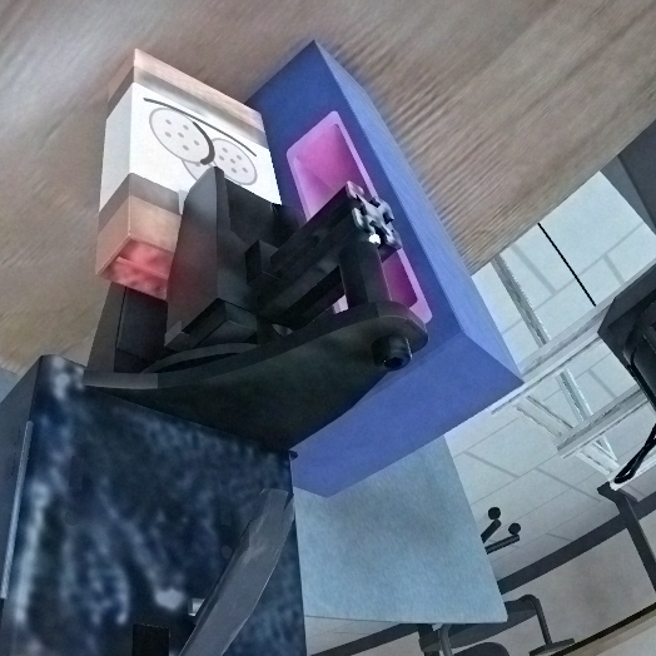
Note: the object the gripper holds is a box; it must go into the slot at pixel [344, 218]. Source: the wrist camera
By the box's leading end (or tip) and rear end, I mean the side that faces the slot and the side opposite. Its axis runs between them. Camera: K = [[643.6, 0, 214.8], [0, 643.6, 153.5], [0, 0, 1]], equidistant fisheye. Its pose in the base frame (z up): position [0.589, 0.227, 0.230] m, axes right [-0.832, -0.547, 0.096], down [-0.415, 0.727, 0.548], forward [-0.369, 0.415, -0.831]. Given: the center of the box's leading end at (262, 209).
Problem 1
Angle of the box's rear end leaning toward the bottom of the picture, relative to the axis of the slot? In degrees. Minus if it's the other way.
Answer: 11

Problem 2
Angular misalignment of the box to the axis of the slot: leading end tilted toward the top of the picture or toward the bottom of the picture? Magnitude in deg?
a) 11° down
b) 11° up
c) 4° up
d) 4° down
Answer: b

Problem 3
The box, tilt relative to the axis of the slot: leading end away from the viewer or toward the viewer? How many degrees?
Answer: 1° toward

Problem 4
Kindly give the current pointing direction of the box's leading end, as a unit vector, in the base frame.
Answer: [-1.00, 0.01, -0.05]

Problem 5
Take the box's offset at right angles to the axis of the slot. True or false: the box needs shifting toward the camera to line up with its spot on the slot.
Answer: True

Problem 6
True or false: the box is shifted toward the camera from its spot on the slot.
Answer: False

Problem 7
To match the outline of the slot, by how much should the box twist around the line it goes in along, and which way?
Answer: Anticlockwise, 5°.

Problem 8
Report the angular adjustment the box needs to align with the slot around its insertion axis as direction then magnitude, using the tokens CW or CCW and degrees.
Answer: CCW 5

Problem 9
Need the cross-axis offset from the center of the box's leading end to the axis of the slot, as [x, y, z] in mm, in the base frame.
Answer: [-3.2, -15.7, 7.0]

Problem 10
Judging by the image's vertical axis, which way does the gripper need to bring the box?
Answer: Up
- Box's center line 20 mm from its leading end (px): (203, 182)
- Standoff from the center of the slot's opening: 15 mm
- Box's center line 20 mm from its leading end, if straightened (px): (212, 171)
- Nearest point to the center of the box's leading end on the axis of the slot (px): (310, 189)
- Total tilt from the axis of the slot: 11°
